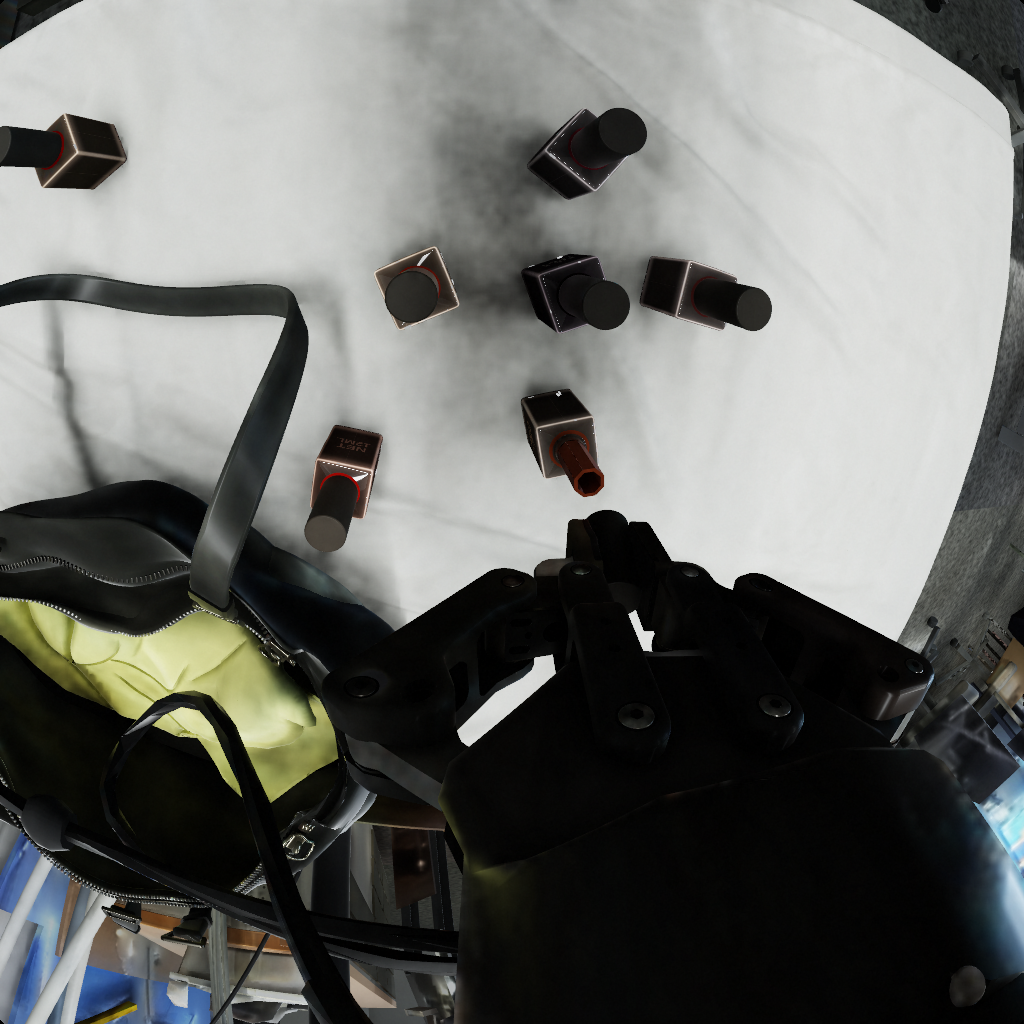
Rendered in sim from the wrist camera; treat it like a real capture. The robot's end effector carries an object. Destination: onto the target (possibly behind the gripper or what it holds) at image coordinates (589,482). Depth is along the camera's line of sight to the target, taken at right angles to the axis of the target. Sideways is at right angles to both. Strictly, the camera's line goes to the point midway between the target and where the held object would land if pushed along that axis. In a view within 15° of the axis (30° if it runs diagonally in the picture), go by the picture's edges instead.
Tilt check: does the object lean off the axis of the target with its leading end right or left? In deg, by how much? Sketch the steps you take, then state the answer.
Leading end at (605, 527)
30 mm back along its center line: (614, 589)
If it were straight, that would be at (632, 578)
The difference has a component of 21.1 px left
At about 3.21 px/mm, that's 21.1 / 3.21 = 6.6 mm
Its tail end leans asin(6.6 / 30) = 13° that way, so its leading end points right
Answer: Right, 13 deg
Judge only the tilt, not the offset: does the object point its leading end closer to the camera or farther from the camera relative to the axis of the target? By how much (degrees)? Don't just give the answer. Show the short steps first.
Leading end at (605, 527)
30 mm back along its center line: (614, 589)
If it were straight, that would be at (632, 578)
The difference has a component of 2.2 px farther from the camera
At about 2.31 px/mm, that's 2.2 / 2.31 = 1.0 mm
Its tail end leans asin(1.0 / 30) = 2° that way, so its leading end points closer to the camera
Answer: Closer, 2 deg
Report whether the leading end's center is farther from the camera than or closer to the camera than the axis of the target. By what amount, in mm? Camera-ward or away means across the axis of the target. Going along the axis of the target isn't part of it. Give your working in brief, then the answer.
Leading end at (605, 527), target at (589, 482)
Gap along the axis ≈ 20.0 mm
Pushed straight on, it lands at (590, 500)
Its miss has a component of 15.8 px farther from the camera
Scale that way ≈ 2.18 px/mm
Offset = 15.8 / 2.18 = 7.2 mm
Answer: Farther, 7.2 mm
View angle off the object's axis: 41 deg
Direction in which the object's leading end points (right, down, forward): [0.04, -0.62, 0.78]
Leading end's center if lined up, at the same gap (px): (604, 508)
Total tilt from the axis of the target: 13 deg
